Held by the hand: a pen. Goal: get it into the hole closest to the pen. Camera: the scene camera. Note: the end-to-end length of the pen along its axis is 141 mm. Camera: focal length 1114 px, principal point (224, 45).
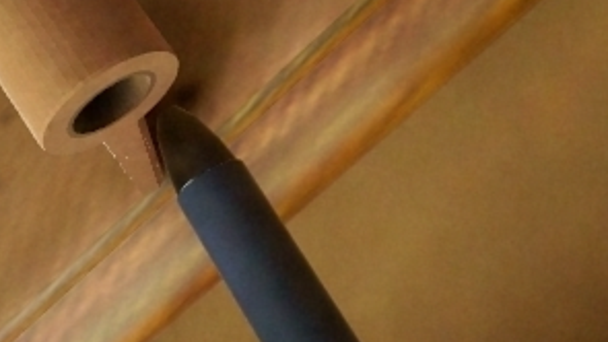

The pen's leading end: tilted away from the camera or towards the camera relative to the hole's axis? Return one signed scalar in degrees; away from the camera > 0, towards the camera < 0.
9
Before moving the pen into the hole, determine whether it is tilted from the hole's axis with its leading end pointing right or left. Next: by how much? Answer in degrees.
4° right
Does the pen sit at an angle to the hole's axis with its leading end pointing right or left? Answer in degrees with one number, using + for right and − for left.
4
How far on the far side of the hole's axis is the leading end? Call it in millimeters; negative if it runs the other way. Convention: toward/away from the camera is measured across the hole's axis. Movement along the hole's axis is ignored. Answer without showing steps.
7.7
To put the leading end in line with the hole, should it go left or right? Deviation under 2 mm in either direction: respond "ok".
left
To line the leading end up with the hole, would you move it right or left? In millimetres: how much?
5.3 mm left
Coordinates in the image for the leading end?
(166, 111)
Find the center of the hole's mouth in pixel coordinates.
(112, 104)
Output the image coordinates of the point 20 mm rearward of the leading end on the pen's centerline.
(239, 228)
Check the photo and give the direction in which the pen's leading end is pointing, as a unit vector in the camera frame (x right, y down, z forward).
[-0.49, -0.71, 0.51]
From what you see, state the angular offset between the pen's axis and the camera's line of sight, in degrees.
61
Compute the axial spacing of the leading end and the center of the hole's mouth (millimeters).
2.4
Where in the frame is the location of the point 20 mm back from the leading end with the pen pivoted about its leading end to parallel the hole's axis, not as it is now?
(251, 229)
